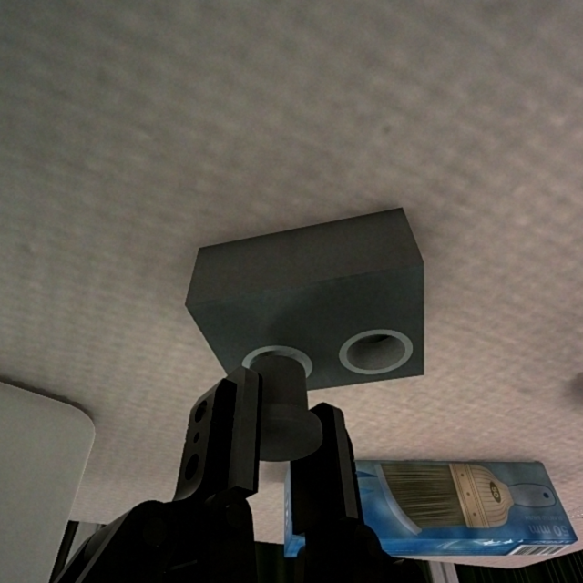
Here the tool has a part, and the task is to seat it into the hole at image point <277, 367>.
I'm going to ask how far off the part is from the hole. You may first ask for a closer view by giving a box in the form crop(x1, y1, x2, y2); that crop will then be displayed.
crop(130, 230, 360, 460)
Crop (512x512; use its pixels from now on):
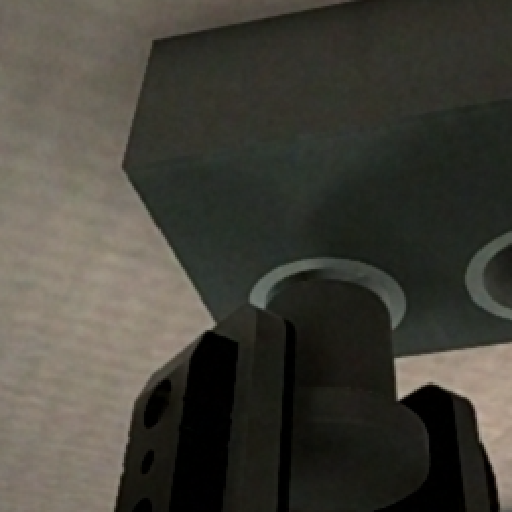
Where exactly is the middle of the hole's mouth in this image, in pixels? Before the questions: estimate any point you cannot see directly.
[327, 306]
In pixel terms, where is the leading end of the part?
[326, 314]
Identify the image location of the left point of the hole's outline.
[264, 305]
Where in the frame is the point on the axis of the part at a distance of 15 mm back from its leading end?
[325, 395]
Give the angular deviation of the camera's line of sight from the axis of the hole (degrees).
55°
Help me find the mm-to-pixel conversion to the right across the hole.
5.3
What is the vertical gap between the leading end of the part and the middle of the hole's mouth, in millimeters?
12.4 mm
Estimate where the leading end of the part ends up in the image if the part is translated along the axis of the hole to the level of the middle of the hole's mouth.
[327, 254]
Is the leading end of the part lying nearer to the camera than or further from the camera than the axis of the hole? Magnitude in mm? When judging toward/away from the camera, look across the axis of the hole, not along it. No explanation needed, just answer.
Nearer, 15.5 mm
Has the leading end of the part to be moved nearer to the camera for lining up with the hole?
No
